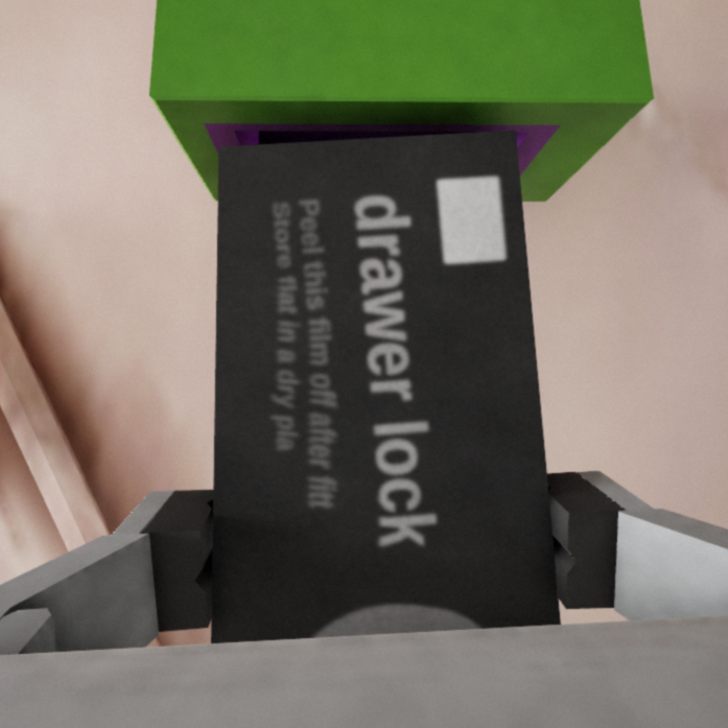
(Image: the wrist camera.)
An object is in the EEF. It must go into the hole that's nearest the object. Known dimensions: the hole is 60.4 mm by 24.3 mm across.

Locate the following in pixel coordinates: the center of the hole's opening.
[376, 164]

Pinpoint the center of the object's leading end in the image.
[364, 158]

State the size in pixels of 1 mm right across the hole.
4.3

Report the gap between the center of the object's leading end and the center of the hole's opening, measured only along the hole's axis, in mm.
6

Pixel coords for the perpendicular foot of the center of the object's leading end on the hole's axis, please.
[377, 187]

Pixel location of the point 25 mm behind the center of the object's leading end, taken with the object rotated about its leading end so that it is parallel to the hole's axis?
[366, 276]

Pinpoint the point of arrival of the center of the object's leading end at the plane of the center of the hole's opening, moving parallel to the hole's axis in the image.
[364, 132]

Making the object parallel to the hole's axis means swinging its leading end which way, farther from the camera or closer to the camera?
Farther

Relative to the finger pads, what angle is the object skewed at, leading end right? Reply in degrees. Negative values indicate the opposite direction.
-0.3

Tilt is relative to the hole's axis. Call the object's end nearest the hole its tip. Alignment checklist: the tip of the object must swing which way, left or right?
right

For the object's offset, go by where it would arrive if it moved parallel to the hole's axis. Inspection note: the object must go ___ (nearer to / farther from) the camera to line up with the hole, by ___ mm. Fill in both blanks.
Farther from, 12 mm
